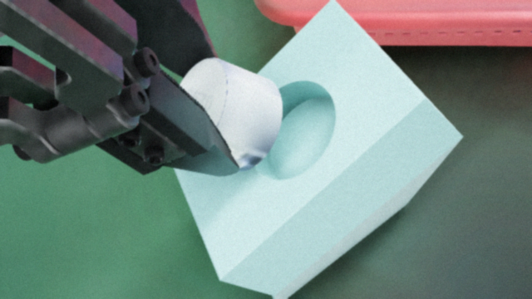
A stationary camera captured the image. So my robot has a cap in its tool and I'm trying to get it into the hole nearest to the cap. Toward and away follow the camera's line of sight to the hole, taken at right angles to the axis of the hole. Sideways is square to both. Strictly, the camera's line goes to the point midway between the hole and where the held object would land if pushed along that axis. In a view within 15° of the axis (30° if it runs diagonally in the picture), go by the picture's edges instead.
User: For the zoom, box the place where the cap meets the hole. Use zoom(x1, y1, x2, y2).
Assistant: zoom(150, 30, 360, 240)
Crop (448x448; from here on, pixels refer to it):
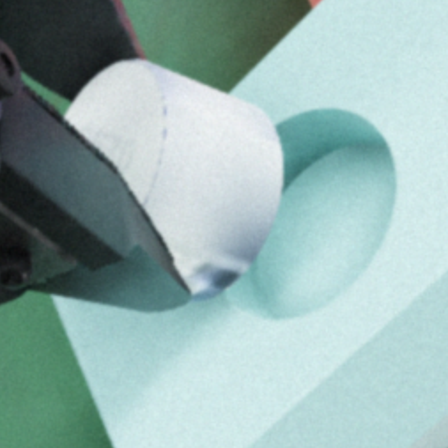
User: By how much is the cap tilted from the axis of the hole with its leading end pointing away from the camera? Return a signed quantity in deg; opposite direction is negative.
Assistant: -7
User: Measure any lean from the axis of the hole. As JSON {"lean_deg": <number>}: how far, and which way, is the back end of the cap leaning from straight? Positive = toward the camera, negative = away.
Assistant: {"lean_deg": -7}
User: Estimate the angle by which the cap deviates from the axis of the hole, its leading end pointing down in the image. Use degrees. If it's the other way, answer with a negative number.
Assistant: -9
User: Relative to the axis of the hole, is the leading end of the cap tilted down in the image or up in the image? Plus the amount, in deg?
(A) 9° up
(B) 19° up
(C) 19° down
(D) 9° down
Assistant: A
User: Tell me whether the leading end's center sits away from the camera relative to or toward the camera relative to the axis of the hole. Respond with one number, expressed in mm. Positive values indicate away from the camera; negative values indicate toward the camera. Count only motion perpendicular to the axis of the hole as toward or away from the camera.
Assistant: 10
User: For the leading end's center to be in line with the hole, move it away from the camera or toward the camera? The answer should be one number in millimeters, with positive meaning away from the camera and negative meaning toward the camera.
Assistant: -10
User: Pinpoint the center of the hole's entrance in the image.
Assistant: (297, 211)
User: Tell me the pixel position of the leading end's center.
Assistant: (213, 202)
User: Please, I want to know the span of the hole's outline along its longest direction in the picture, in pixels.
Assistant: 228 px
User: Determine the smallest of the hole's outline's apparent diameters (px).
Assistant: 166 px
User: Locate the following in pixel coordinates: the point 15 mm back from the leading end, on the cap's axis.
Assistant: (134, 173)
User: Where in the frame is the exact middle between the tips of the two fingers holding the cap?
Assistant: (165, 214)
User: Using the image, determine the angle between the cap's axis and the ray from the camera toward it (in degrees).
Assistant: 55°
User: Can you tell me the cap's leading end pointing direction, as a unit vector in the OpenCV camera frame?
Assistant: [0.75, 0.26, 0.61]
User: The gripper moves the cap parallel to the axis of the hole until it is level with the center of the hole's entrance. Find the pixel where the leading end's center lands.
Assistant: (240, 218)
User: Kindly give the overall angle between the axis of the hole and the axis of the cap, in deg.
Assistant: 12°
